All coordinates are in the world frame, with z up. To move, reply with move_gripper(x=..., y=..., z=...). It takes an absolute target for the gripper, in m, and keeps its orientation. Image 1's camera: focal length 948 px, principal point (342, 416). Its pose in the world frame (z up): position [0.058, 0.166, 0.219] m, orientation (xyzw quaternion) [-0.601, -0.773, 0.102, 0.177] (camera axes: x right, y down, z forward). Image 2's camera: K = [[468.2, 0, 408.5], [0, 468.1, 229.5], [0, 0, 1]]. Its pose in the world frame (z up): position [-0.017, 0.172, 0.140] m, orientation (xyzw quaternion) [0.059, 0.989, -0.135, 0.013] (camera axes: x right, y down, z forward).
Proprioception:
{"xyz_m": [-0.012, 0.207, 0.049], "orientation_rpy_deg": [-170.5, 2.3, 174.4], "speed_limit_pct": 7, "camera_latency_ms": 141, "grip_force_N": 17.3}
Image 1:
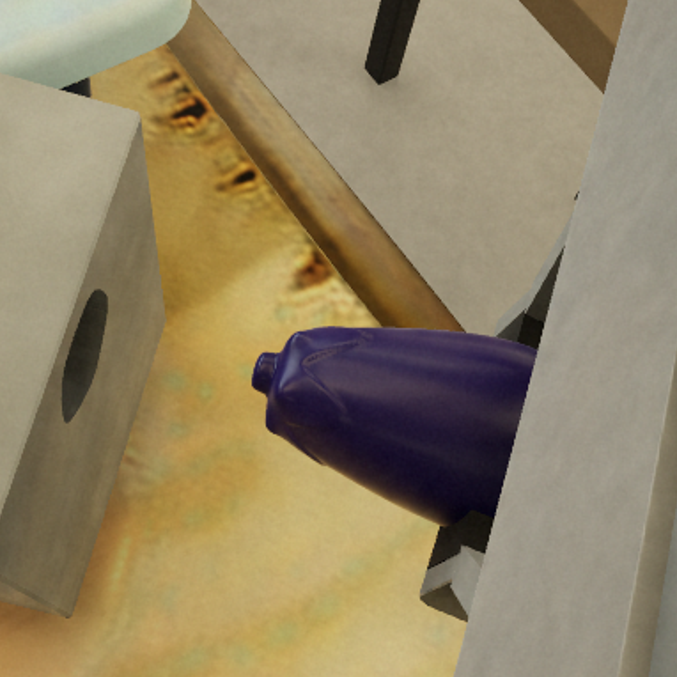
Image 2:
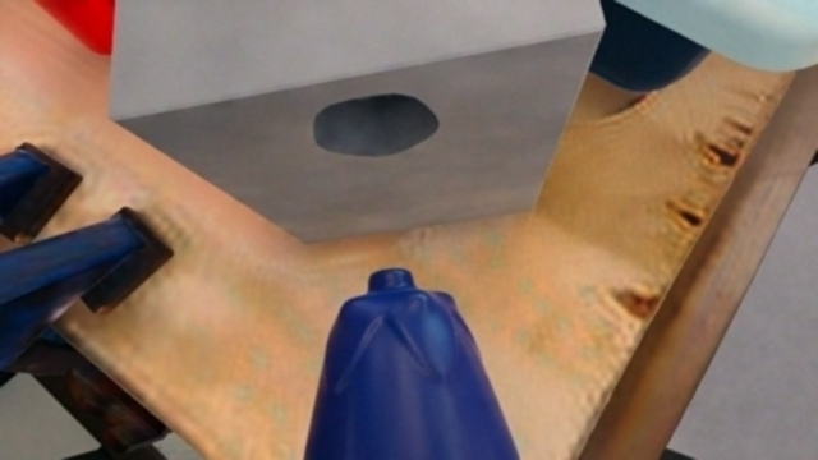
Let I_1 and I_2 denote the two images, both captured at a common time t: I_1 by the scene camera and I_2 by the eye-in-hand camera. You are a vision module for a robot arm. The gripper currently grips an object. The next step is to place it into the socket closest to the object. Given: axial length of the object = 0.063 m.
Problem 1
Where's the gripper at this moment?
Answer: [-0.012, 0.207, 0.049]
